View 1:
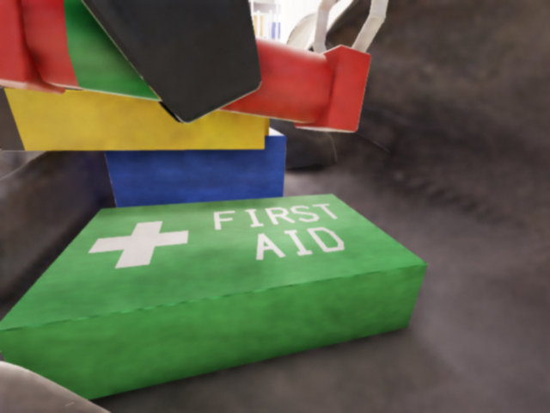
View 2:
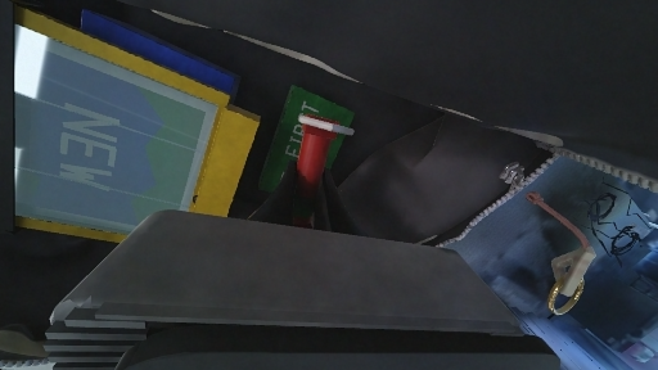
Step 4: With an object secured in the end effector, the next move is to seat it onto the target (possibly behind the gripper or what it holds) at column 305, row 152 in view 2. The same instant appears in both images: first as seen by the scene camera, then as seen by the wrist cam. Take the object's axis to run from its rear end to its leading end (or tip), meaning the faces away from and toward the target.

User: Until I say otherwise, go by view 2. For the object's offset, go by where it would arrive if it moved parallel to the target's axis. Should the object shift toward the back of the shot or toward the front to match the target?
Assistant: Toward the front
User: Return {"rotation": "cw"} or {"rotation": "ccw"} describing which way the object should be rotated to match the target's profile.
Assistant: {"rotation": "cw"}
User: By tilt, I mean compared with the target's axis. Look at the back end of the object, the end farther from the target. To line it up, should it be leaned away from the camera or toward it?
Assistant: Away
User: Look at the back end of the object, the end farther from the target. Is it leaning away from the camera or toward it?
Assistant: Toward it
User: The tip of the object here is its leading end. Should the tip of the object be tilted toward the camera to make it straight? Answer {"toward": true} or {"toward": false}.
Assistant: {"toward": true}
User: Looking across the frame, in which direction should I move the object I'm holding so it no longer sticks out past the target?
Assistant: To the right.
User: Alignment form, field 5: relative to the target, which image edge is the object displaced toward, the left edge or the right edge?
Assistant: Left edge
